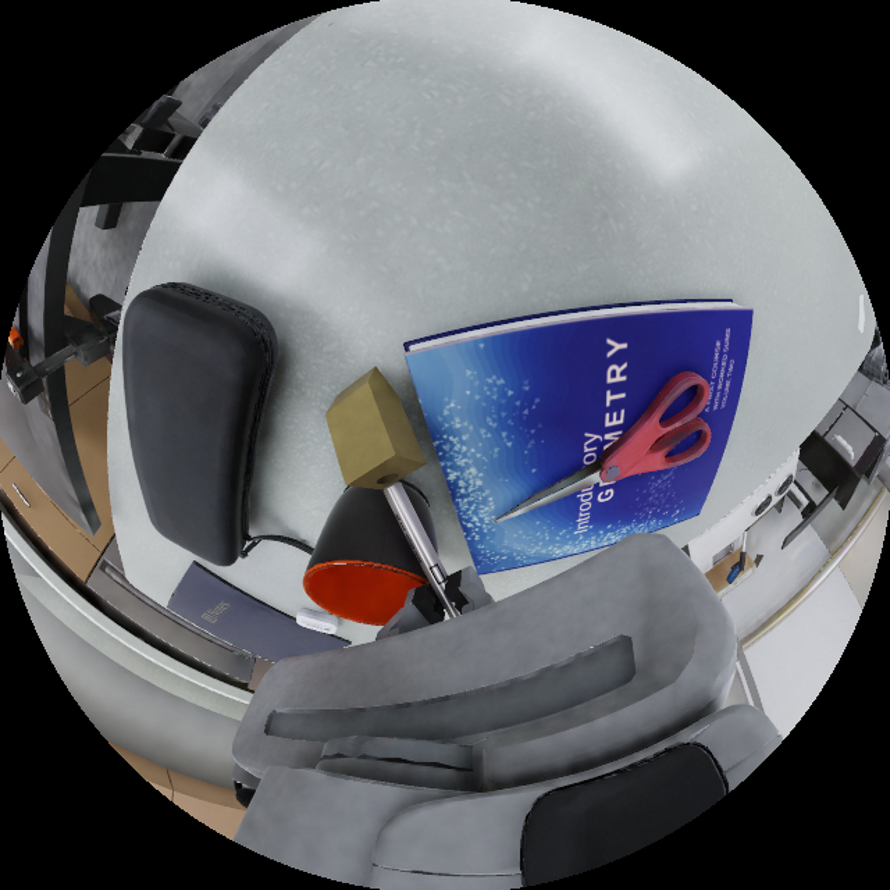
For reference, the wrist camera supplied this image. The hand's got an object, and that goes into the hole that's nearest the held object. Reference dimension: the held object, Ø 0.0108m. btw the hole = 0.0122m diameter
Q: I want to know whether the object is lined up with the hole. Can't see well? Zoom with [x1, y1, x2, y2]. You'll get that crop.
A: [300, 400, 440, 540]
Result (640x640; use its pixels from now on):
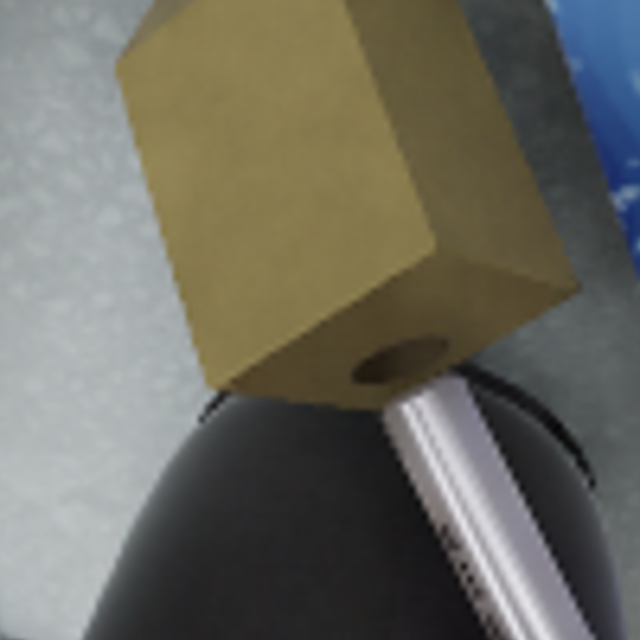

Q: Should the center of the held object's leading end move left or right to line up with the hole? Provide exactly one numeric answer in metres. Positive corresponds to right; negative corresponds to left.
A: -0.0008

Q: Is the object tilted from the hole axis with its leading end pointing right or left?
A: left

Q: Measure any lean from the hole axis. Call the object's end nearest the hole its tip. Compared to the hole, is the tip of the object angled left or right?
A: Left.

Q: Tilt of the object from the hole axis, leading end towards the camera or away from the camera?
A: towards

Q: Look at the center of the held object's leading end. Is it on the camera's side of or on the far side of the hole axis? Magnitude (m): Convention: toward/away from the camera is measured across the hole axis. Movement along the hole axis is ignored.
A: Unclear from this view: probably between 0.0030 m to the camera's side and 0.0080 m to the far side. I'd look again from closer, or from another side.

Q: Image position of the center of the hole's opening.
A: (400, 360)

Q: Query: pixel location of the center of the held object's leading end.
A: (419, 391)

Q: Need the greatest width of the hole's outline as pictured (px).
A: 103 px

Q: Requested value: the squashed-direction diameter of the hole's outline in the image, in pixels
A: 34 px

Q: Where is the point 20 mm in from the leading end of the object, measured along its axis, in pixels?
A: (493, 542)

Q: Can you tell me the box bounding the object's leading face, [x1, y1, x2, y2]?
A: [378, 370, 459, 411]

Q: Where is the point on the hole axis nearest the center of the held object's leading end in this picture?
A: (408, 382)

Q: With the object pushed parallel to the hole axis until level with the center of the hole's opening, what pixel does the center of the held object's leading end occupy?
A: (411, 370)

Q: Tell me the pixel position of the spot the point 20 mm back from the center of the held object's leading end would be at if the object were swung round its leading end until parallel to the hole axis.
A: (479, 544)

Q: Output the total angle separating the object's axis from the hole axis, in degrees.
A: 10.7 degrees
